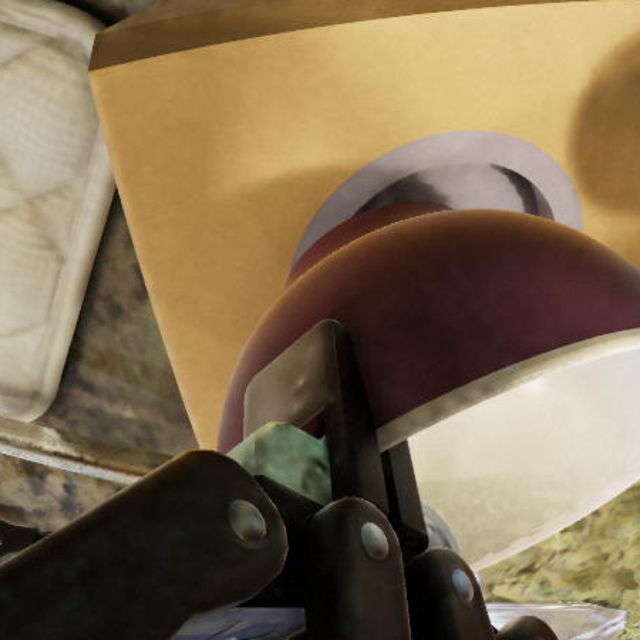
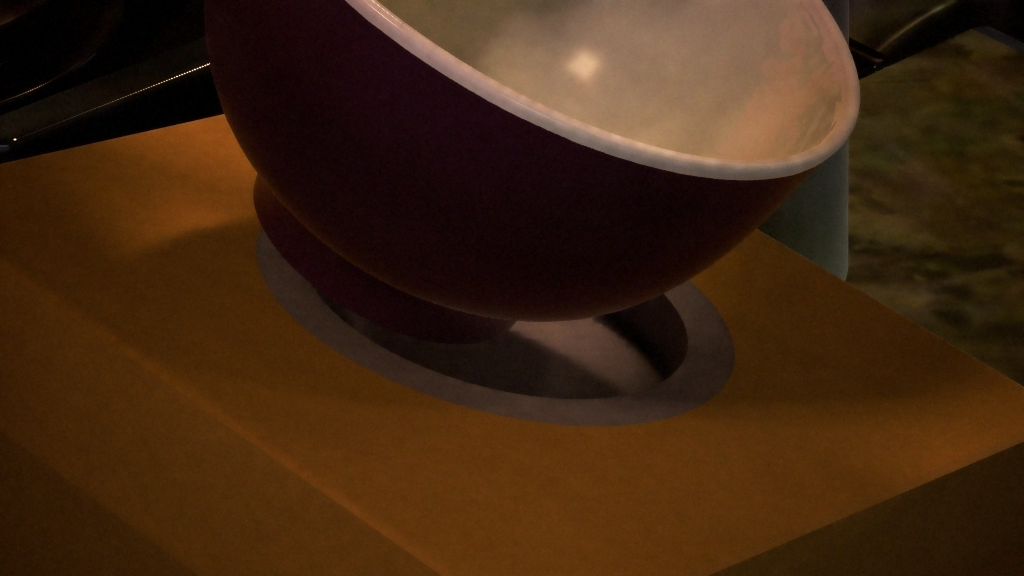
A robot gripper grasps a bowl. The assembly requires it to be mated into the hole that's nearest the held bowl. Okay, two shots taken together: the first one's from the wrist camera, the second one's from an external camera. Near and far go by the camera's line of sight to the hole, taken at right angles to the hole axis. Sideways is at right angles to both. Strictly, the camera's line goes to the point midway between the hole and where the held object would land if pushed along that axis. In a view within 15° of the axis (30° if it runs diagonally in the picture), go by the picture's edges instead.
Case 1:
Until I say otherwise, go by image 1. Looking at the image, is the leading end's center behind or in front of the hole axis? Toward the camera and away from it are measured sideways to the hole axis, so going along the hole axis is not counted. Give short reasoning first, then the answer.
Image 1: leading end at (382, 277), hole at (444, 274)
Image 2: leading end at (388, 244), hole at (497, 296)
Let g be the gap along the axis, d the offset away from image 1's camera, and s the offset to the right in image 1
s ≈ -14.6 mm
In image 1 it looks -7.5 mm out along the axis: 0.68 g + 0.73 d + 0.04 s = -7.5
In image 2 it looks 3.4 mm out along the axis: 0.9 g - 0.09 d + 0.43 s = 3.4
Solving: g = 9.0 mm, d = -17.8 mm
Answer: In front
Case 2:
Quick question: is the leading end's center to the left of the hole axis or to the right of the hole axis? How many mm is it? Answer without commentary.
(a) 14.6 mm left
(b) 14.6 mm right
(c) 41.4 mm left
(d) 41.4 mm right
a
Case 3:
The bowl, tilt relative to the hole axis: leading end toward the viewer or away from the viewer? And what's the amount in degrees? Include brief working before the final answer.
If it were straight, the bowl would be seen about 41° from end-on
It's seen about 55° from end-on
Its back end leans 55 - 41 = 14° away from the viewer, so its leading end points toward the viewer
Answer: 14° toward
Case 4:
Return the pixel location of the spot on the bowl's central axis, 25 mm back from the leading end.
(420, 356)
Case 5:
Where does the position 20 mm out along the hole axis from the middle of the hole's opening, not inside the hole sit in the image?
(472, 320)
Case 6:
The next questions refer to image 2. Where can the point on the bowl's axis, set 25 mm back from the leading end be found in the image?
(452, 133)
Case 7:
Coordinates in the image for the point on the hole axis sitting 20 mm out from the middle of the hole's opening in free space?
(525, 196)
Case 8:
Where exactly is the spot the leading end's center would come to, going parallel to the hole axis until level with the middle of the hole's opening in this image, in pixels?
(377, 289)
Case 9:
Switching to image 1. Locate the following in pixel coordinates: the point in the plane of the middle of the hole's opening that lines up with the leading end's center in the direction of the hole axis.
(372, 257)
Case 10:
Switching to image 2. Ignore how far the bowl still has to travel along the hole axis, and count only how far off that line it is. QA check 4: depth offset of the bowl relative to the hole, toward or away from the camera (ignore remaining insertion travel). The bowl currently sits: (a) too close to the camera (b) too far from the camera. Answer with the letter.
a
